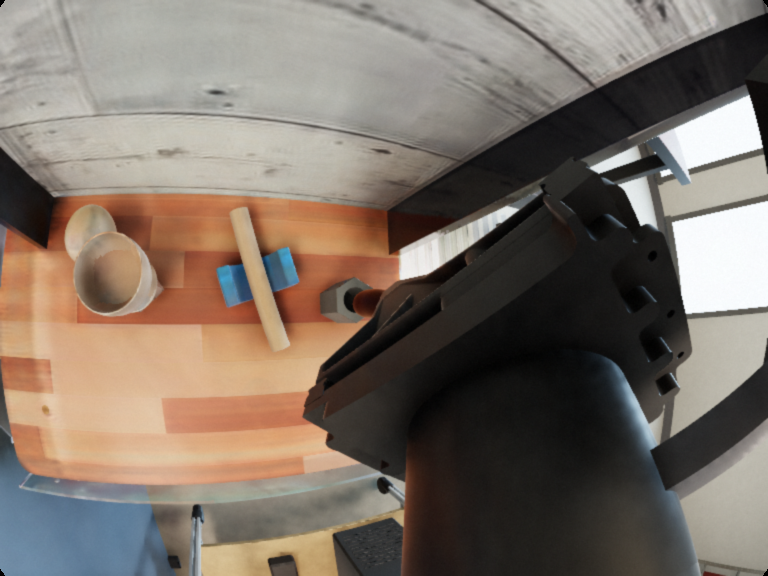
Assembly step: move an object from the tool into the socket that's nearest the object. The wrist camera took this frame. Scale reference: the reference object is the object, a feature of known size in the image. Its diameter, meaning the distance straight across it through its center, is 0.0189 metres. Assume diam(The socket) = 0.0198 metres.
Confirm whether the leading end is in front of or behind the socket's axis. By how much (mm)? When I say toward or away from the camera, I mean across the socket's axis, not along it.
In front, 4.9 mm
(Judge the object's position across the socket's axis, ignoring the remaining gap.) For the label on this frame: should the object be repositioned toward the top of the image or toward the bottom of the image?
Top
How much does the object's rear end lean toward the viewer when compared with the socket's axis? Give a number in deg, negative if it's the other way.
+2
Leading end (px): [364, 304]
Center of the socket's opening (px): [355, 299]
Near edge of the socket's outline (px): [343, 301]
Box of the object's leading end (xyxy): [352, 291, 375, 316]
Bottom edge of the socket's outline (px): [357, 312]
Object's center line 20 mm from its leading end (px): [375, 303]
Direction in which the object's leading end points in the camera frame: [-0.43, 0.06, 0.90]
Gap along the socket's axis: 25.6 mm
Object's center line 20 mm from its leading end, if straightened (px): [376, 302]
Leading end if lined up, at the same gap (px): [369, 297]
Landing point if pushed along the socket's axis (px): [350, 305]
